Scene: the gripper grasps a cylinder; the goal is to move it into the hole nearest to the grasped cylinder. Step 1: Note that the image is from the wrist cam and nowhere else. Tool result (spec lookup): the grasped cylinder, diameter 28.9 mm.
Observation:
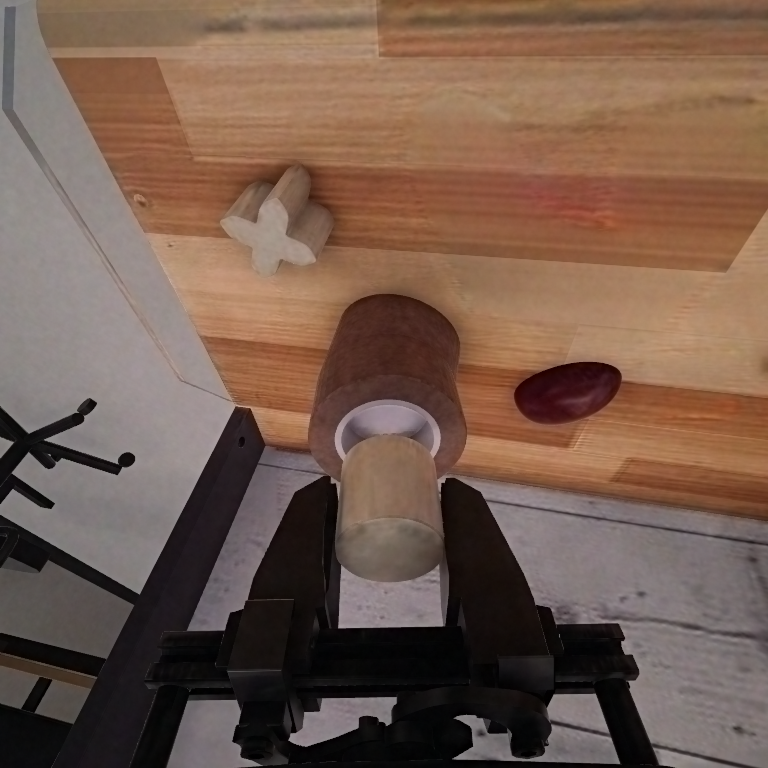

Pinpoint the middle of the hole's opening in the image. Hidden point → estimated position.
(387, 441)
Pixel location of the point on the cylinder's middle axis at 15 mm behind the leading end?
(389, 506)
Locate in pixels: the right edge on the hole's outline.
(434, 439)
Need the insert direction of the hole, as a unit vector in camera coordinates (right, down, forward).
[-0.02, -0.58, 0.82]
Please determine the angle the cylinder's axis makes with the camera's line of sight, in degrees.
46
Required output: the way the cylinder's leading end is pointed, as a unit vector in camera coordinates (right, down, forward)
[-0.01, -0.58, 0.82]
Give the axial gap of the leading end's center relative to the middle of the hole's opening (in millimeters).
23.9
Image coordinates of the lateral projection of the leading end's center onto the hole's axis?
(389, 491)
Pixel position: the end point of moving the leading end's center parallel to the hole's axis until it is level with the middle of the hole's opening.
(386, 418)
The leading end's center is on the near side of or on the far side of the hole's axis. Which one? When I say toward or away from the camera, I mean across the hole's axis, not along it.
near side
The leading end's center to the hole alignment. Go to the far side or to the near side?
far side
